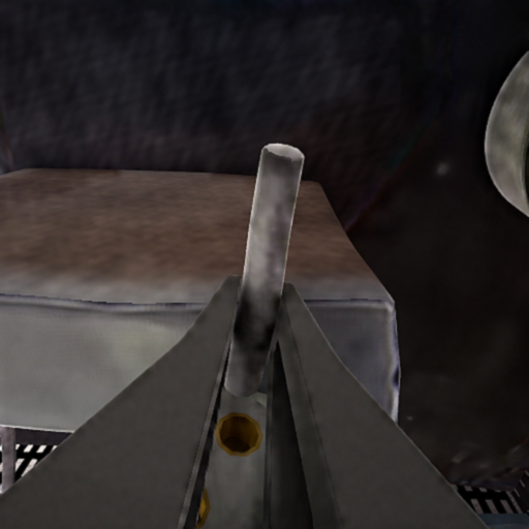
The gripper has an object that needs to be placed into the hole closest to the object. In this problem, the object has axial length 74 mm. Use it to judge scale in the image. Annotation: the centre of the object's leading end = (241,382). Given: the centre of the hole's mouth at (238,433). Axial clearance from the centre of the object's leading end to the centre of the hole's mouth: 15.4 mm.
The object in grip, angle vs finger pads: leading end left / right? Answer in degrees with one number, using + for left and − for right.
1
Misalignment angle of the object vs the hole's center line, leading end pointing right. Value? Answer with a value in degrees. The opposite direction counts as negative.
0
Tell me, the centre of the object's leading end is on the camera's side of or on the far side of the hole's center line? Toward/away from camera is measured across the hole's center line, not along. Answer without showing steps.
Far side
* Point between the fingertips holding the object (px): (257,295)
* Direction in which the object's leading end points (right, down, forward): [-0.16, 0.79, 0.60]
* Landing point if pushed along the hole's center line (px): (235,409)
